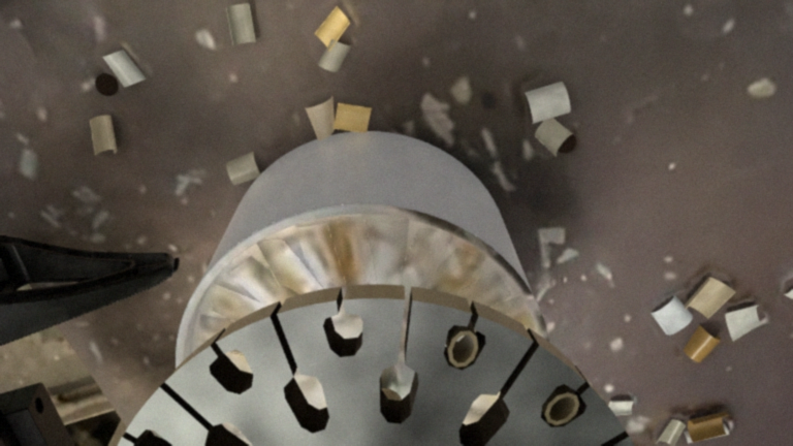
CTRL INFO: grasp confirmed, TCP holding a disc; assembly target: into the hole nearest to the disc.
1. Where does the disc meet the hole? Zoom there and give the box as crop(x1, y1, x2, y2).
crop(310, 276, 480, 446)
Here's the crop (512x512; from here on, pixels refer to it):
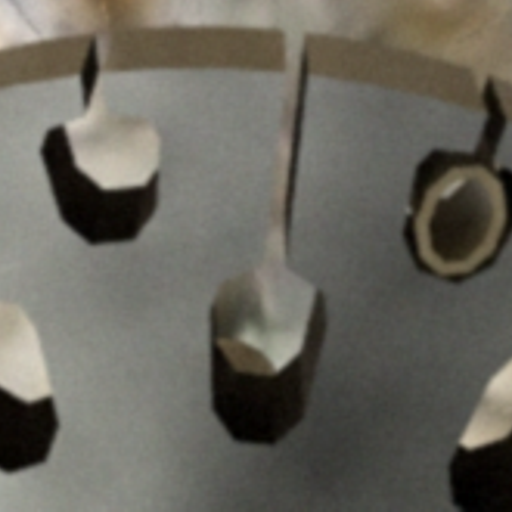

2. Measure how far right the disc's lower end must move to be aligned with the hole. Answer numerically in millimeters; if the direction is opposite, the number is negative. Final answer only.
-7

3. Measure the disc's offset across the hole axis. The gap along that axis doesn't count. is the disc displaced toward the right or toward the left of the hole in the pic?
toward the right

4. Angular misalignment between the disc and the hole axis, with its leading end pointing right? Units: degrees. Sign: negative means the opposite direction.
2

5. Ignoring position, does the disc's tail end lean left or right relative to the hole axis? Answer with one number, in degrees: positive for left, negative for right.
2

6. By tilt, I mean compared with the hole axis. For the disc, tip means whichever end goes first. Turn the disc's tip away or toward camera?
toward

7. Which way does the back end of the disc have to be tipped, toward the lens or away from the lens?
Away from the lens

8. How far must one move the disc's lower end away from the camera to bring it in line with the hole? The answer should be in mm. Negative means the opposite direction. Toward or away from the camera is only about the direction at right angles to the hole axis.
-5

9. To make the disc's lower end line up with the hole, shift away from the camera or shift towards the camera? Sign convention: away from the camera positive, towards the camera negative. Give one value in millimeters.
-5
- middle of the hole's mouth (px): (164, 299)
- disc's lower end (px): (224, 392)
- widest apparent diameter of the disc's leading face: 115 px
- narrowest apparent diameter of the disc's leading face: 108 px
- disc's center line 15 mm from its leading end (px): (222, 449)
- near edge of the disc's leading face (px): (226, 337)
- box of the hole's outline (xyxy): [58, 209, 270, 385]
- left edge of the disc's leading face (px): (167, 391)
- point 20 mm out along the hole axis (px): (159, 409)
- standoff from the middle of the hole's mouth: 10 mm
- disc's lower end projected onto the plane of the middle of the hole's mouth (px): (224, 337)
